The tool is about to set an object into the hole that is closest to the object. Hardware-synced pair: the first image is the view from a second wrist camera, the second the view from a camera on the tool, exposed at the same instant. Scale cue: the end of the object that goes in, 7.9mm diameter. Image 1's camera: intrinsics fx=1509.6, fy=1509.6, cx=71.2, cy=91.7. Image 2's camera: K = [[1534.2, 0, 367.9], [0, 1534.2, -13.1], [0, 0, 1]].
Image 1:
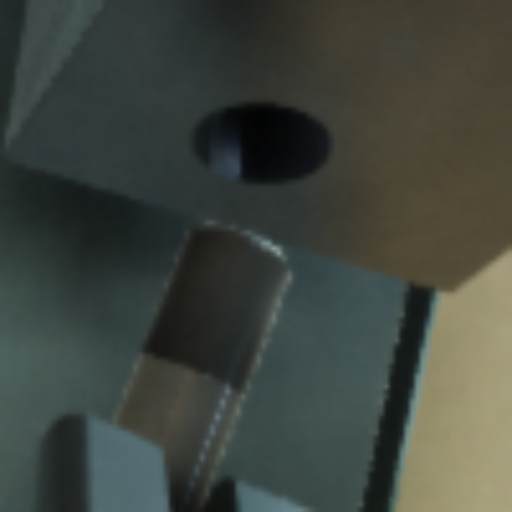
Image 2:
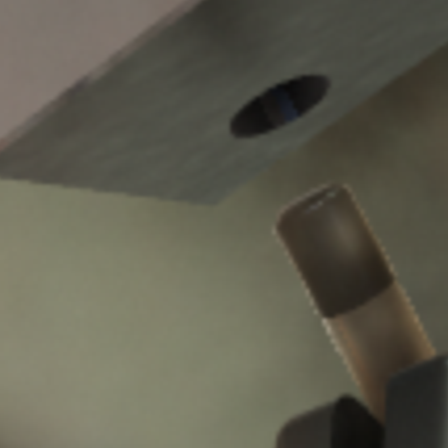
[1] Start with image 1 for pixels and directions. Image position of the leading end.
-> [243, 240]
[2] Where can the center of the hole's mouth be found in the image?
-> [261, 145]
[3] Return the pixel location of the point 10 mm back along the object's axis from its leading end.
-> [192, 372]
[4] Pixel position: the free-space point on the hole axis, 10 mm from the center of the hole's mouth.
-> [256, 260]
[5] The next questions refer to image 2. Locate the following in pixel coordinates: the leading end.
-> [306, 197]
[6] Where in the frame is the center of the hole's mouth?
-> [280, 106]
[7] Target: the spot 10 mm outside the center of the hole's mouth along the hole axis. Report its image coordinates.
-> [327, 196]
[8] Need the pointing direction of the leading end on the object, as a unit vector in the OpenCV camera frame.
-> [-0.46, -0.89, -0.04]
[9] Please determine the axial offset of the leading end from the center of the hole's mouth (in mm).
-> 9.3 mm
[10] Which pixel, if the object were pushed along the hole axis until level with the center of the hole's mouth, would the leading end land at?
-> [262, 113]
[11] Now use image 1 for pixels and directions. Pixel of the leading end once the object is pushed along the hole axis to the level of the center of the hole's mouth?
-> [248, 132]
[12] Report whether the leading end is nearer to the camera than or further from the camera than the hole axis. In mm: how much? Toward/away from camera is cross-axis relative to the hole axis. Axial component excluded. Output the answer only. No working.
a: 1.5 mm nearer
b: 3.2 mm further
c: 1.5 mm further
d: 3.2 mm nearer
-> a
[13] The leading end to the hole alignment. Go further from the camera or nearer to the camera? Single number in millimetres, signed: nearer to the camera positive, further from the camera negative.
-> -1.5
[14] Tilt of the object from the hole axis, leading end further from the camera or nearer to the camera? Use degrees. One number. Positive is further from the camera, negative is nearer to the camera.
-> -18
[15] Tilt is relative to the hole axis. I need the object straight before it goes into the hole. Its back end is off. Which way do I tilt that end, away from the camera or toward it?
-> Toward the camera.
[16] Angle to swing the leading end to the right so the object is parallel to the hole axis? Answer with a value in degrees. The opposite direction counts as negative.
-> -18
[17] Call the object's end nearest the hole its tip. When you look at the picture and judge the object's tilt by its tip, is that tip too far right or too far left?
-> The tip is too far right.
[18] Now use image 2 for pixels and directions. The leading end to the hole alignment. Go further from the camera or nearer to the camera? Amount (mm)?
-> further, 0.3 mm
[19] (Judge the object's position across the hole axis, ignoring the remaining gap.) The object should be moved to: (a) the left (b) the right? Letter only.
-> b
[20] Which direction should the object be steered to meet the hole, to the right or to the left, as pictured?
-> It should be steered to the right.
